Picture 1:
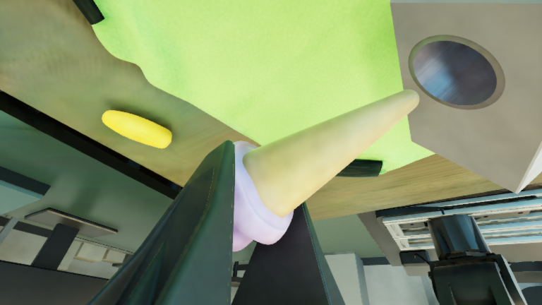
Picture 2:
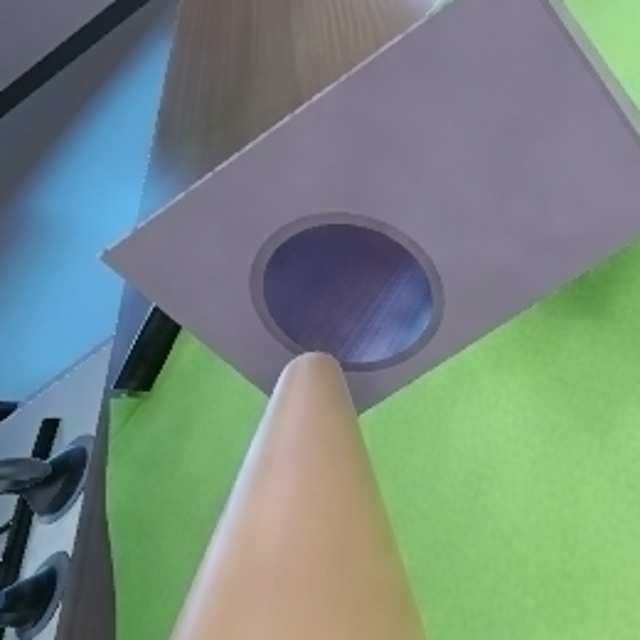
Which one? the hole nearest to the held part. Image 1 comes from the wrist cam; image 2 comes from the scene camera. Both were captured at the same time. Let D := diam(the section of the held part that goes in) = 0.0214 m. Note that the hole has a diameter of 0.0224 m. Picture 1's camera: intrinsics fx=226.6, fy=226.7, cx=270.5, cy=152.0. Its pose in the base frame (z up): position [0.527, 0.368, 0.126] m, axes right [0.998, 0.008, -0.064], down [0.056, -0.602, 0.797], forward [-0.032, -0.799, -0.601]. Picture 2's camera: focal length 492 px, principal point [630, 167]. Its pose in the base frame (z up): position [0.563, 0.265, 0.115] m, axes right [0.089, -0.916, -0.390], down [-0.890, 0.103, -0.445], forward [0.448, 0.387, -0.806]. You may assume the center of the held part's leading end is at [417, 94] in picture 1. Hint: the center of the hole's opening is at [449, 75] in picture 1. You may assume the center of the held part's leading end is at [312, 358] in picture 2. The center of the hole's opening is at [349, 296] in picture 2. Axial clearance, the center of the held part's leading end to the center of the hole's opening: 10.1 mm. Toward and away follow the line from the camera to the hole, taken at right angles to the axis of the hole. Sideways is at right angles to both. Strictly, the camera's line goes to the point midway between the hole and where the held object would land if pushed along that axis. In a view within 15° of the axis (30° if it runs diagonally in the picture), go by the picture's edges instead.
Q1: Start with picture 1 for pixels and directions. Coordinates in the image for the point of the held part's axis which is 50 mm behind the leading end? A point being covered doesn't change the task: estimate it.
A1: [280, 174]
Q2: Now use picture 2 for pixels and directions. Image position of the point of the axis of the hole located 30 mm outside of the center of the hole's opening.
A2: [186, 501]
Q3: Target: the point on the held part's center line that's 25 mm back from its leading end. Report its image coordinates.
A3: [296, 596]
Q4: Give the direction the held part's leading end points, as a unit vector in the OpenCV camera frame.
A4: [-0.43, -0.51, 0.74]
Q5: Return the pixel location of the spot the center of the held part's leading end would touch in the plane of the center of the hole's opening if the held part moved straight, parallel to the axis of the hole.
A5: [349, 310]
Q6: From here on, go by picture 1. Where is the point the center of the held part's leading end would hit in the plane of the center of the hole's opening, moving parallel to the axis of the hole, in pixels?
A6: [443, 70]
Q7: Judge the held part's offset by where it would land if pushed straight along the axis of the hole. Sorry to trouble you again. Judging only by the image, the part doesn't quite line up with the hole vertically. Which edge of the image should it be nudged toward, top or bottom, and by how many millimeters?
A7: Bottom, 2.1 mm
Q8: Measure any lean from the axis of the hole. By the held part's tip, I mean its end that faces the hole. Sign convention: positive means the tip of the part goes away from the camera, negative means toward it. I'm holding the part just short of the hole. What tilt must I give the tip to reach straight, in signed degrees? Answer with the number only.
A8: 21
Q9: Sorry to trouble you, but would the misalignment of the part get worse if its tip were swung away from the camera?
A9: No
